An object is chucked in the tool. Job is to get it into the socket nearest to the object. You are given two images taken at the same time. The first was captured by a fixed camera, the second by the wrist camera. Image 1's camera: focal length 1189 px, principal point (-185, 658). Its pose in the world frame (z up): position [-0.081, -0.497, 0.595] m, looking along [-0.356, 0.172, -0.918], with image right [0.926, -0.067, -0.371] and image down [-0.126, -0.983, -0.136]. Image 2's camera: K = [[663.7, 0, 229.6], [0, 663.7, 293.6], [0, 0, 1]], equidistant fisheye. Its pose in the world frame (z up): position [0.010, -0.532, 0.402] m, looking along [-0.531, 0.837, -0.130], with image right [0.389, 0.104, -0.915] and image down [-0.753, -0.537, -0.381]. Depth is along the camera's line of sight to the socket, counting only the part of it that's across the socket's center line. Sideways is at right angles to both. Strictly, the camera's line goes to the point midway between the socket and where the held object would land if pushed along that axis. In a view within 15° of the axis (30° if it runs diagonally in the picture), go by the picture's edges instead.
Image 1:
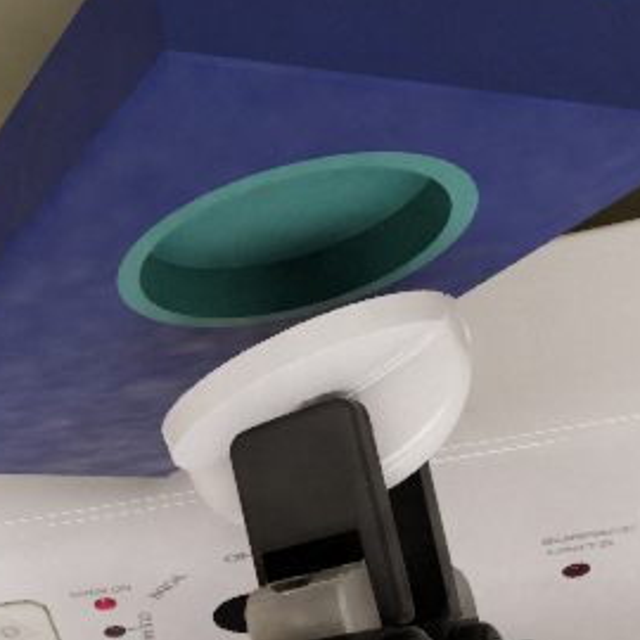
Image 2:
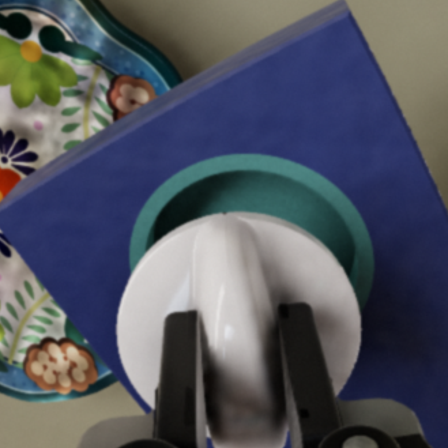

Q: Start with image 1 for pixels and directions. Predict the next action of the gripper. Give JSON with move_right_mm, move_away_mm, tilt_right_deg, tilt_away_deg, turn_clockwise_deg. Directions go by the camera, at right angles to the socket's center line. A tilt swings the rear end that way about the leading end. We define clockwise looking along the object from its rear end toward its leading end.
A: {"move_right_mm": 0.4, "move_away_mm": 0.4, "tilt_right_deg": -13, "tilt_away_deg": -2, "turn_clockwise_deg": 0}

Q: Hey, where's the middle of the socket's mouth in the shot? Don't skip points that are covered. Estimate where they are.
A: (288, 251)

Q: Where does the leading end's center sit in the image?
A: (304, 376)

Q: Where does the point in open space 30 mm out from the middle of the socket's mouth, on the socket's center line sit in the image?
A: (312, 410)

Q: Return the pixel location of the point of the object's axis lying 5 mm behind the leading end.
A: (314, 401)

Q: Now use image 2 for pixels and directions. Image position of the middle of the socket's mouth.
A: (250, 270)

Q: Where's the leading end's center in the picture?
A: (238, 327)

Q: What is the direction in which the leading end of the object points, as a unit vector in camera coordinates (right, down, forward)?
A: [0.00, -0.37, 0.93]

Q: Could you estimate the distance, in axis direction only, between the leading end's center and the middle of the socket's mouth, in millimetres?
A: 23.6 mm

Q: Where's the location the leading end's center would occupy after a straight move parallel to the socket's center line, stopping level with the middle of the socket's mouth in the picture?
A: (247, 270)

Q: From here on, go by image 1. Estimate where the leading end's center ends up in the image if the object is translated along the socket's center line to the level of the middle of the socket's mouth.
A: (285, 251)
